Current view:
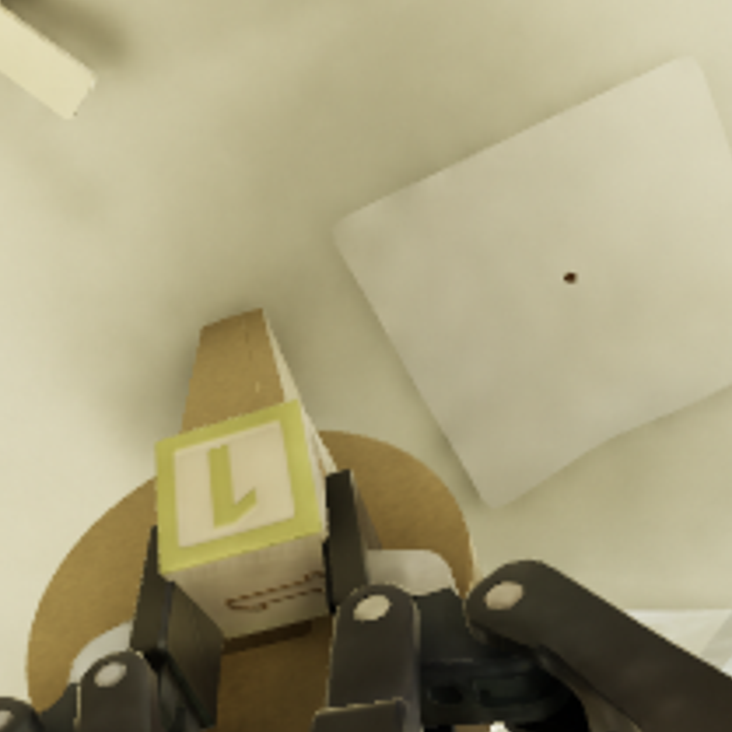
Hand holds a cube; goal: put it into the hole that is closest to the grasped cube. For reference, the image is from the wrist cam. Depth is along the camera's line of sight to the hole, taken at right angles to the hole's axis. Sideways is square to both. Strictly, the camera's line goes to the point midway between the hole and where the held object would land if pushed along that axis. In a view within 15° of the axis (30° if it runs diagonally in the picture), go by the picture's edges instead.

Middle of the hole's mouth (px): (233,591)
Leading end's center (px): (287,559)
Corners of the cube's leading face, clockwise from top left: (213,518), (344,480), (370,604), (225,642)
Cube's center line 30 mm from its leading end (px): (234,479)
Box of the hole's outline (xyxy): [160, 516, 312, 669]
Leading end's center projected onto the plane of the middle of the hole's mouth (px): (293,571)

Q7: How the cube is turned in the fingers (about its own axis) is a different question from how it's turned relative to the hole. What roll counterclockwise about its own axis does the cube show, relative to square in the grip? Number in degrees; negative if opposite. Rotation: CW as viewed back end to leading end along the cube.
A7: -0.9

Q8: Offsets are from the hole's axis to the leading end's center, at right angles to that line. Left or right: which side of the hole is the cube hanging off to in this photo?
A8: right

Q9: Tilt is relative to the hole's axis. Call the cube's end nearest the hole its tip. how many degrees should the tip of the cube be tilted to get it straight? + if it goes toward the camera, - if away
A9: +10.6°

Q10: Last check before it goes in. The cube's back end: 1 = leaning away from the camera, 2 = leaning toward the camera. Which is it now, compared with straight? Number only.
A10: 2
